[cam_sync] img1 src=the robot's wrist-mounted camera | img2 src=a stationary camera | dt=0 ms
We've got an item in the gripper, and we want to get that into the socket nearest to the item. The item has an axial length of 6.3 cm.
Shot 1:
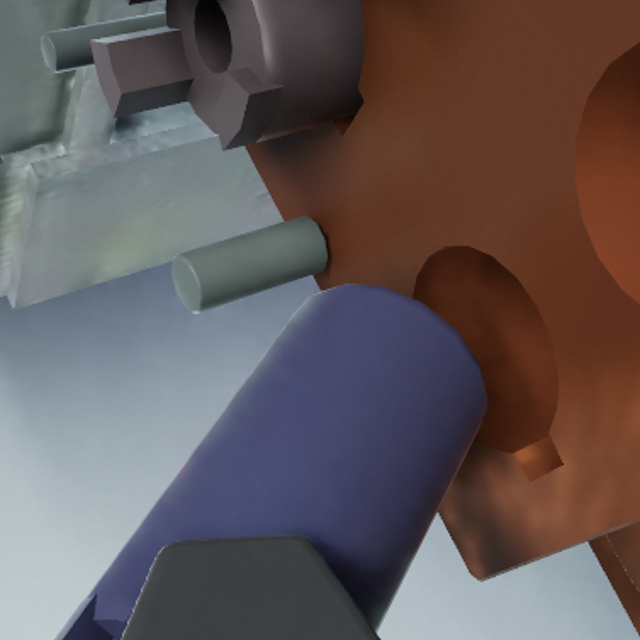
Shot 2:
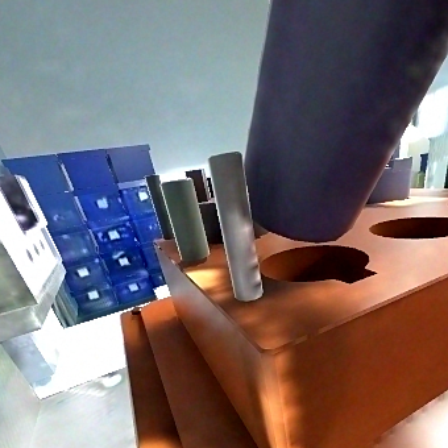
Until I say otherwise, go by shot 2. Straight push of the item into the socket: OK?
Not yet. Tilt the item's rear end 23° left and 20° away from the camera, pivoting on its leading end. Move the item 0.5 cm right and 0.3 cm towards the camera. Then guide it straight in.

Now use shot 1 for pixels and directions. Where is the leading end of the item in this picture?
(384, 369)

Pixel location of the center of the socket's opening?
(487, 364)

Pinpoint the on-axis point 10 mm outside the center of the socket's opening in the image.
(430, 389)

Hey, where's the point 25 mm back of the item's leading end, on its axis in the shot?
(298, 509)

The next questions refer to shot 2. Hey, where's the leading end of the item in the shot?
(294, 209)

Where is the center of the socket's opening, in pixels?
(316, 262)

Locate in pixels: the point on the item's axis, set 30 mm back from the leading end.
(349, 50)

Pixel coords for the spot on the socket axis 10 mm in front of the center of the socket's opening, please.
(314, 223)

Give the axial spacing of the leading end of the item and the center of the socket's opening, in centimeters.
1.3 cm

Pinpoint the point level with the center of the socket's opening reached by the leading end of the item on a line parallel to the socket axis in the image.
(298, 260)

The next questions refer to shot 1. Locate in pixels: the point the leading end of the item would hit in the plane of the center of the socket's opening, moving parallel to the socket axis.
(461, 337)

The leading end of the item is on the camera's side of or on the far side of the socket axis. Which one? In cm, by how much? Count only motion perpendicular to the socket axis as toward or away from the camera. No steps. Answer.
far side, 0.3 cm
